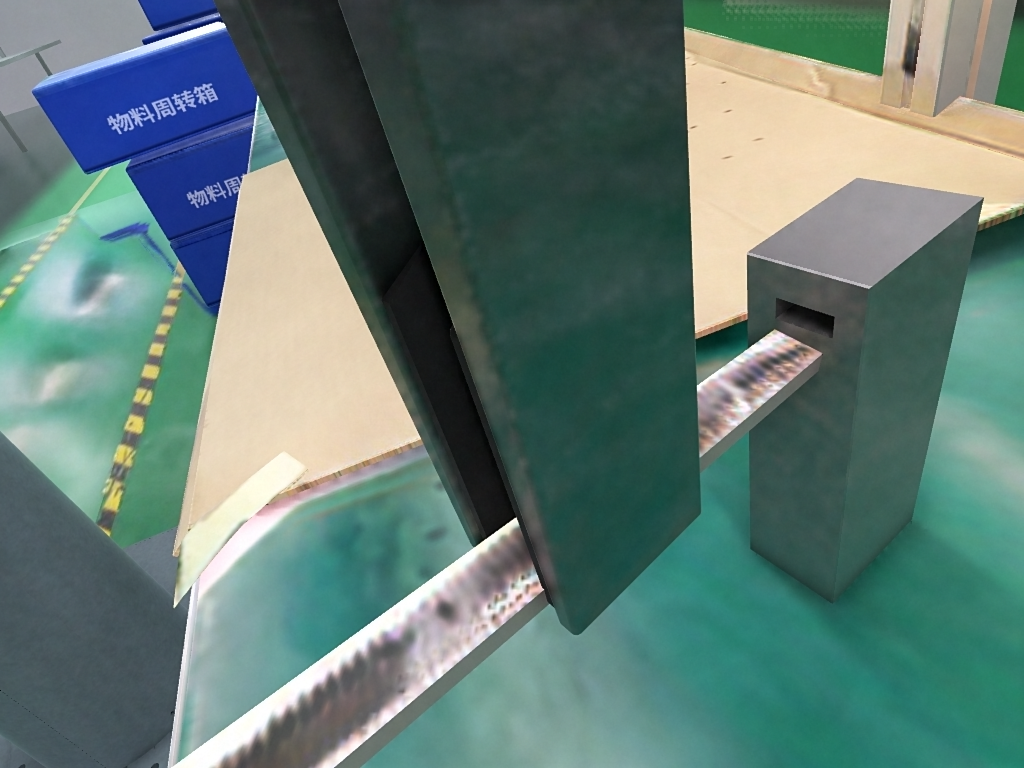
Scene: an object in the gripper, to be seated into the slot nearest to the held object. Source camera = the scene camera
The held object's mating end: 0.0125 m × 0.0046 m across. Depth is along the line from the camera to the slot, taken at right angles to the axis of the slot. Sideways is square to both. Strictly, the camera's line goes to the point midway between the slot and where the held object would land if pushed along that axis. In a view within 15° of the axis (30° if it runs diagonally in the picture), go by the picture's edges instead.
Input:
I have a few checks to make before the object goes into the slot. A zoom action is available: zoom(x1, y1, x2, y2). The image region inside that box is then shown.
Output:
zoom(670, 230, 900, 460)
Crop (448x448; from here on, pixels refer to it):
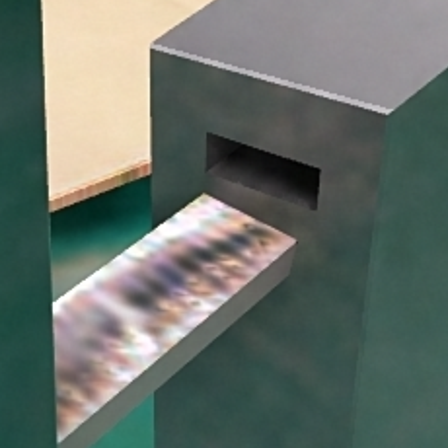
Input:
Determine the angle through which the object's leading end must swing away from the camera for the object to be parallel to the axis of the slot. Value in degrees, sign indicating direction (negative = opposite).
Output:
-6.5
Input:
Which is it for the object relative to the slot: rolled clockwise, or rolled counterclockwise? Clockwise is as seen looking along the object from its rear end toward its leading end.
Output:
clockwise
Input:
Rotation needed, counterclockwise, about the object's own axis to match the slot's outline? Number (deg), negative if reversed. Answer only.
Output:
4.8
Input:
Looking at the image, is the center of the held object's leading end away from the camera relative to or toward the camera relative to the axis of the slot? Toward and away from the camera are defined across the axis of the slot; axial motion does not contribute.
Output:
away
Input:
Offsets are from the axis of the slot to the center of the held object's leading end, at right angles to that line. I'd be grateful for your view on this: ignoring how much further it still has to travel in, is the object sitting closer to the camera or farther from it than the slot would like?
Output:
farther
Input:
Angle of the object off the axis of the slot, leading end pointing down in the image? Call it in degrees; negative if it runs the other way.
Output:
0.8
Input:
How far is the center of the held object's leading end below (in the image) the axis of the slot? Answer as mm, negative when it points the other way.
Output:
4
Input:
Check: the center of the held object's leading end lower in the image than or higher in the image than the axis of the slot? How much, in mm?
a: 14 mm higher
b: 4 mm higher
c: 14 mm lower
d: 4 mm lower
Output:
d
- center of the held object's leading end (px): [249, 230]
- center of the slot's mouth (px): [260, 170]
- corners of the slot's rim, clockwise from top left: [206, 131], [320, 168], [317, 211], [205, 172]
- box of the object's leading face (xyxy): [198, 195, 305, 263]
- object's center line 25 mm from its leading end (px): [112, 336]
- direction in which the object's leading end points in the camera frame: [0.76, -0.46, 0.46]
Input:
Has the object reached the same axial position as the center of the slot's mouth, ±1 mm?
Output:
yes
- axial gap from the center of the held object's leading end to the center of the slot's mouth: 1 mm
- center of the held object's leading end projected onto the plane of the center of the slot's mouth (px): [254, 226]
